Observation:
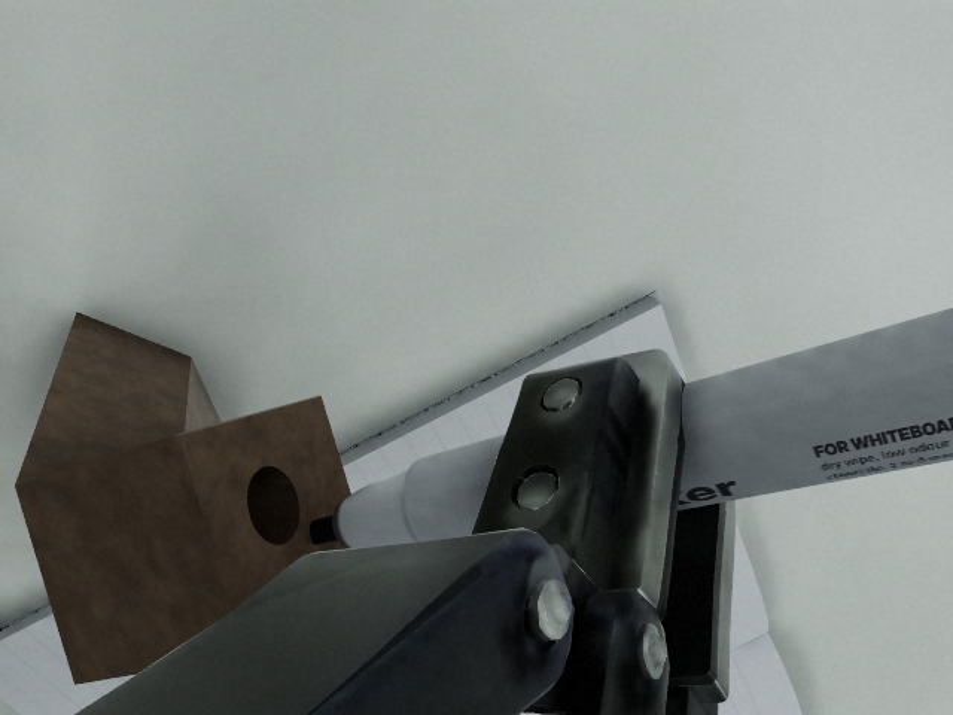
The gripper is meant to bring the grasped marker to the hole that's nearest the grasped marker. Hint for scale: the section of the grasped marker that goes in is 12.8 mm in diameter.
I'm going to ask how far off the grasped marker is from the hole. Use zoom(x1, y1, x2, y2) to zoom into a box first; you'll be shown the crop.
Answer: zoom(210, 295, 630, 715)
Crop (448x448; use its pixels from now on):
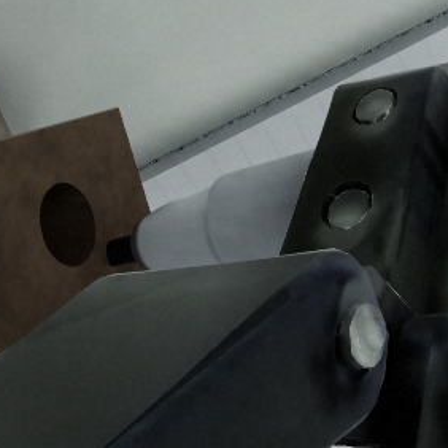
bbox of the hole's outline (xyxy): [39, 182, 95, 266]
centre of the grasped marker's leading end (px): [108, 254]
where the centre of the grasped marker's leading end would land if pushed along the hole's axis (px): [104, 255]
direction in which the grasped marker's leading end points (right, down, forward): [-0.84, 0.28, 0.48]
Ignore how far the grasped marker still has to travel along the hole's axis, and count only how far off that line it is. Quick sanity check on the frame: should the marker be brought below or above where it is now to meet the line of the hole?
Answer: Above
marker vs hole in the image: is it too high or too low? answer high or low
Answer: low
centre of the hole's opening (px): [68, 224]
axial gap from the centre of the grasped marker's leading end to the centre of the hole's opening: 0.9 mm
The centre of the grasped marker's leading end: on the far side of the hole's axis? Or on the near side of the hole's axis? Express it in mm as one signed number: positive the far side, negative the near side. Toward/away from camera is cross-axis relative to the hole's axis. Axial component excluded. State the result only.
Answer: 7.5
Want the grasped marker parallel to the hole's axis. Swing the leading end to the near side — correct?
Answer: yes
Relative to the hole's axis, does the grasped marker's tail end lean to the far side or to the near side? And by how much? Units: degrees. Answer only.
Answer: near side, 6 degrees
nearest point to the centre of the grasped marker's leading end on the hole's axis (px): [73, 222]
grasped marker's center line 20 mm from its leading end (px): [201, 232]
